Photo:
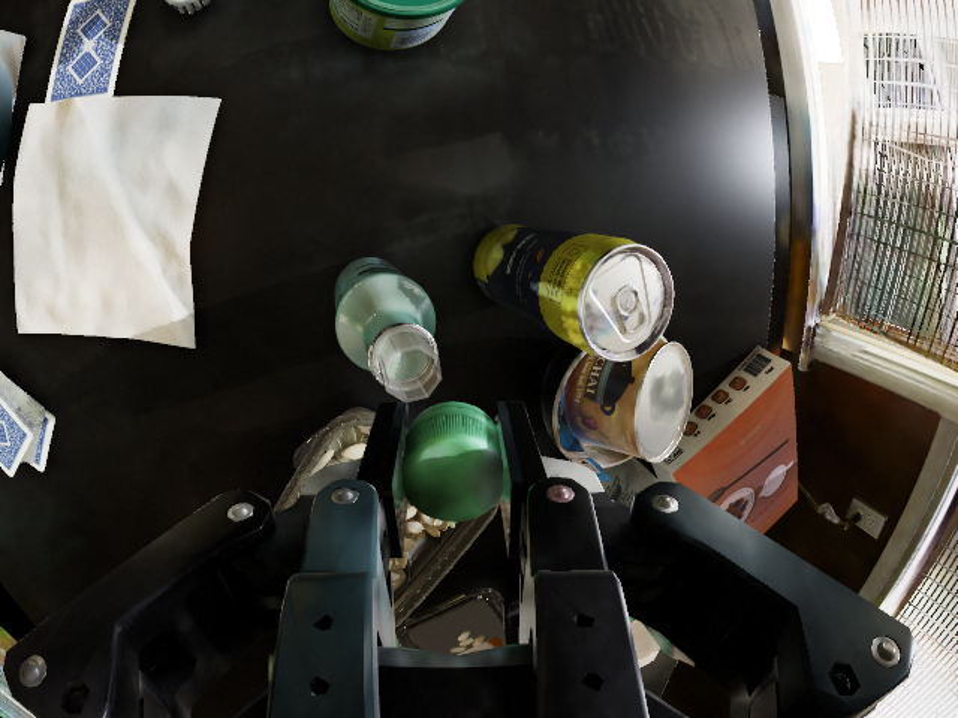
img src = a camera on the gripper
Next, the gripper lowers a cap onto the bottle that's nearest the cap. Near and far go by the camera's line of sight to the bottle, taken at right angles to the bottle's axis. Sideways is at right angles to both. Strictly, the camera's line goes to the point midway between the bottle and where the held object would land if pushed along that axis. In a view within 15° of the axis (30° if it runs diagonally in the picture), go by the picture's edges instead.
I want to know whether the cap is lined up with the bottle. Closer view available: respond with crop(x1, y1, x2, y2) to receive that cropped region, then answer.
crop(330, 280, 590, 540)
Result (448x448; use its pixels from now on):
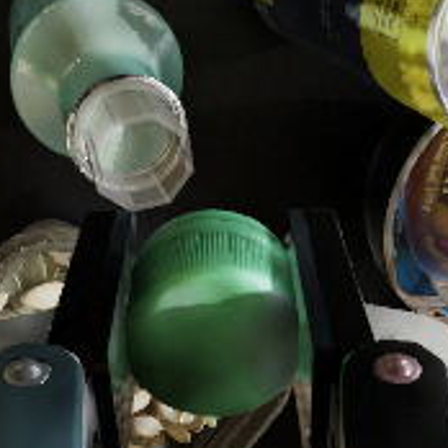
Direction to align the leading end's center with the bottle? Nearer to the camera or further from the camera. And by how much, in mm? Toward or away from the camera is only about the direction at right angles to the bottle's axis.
7.7 mm nearer
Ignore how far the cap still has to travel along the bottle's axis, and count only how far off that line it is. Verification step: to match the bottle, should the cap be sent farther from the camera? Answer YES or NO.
NO
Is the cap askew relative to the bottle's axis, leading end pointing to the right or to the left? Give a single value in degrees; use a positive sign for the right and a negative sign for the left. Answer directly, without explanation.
15
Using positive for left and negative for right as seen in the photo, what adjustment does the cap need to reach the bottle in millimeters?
+0.8 mm
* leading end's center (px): (213, 280)
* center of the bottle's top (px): (143, 162)
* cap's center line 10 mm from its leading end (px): (213, 315)
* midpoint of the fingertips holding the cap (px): (212, 261)
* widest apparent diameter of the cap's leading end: 158 px
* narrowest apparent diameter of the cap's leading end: 135 px
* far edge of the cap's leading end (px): (244, 339)
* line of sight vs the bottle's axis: 23 degrees
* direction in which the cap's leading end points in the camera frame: [-0.05, -0.34, 0.94]
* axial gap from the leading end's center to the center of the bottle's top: 35.9 mm
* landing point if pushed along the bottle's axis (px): (163, 192)
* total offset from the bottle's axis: 7.7 mm
